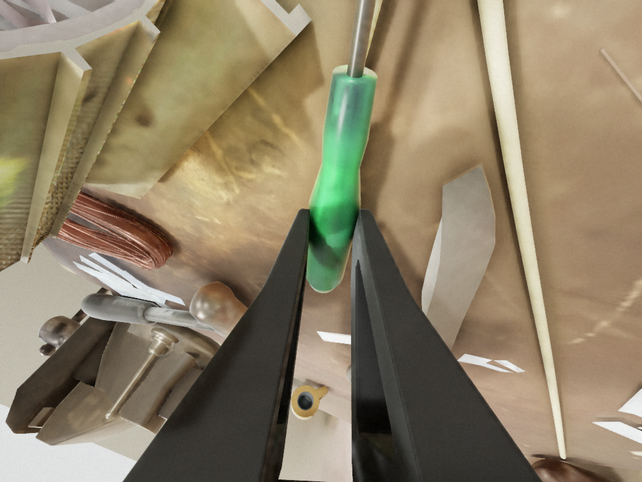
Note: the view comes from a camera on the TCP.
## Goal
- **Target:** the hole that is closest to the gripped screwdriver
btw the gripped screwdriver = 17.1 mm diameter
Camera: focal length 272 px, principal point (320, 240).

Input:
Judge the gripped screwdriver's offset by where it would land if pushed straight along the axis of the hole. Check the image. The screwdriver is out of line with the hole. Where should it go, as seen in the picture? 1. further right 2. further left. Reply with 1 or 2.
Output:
1
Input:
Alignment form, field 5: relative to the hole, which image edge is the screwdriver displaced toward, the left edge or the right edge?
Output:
Left edge
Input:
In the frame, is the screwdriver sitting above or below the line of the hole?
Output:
Above
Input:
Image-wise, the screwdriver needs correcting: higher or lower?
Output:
Lower
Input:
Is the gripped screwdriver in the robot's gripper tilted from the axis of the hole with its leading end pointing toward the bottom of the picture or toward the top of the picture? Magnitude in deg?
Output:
3 degrees up
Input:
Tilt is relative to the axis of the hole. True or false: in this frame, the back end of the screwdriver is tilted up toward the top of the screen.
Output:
False
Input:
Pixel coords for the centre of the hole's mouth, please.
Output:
(305, 400)
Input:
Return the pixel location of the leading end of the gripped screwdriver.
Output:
(322, 281)
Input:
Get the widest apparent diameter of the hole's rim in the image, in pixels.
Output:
17
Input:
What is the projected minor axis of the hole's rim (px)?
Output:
15
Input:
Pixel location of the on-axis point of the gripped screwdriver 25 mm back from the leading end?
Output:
(327, 252)
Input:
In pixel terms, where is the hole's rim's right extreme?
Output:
(313, 400)
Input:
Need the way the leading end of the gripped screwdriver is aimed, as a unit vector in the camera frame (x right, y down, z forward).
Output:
[-0.07, 0.59, 0.80]
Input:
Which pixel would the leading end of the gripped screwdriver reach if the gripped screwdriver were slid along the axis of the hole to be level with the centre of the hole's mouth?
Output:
(303, 393)
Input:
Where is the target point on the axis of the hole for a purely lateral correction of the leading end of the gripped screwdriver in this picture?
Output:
(328, 295)
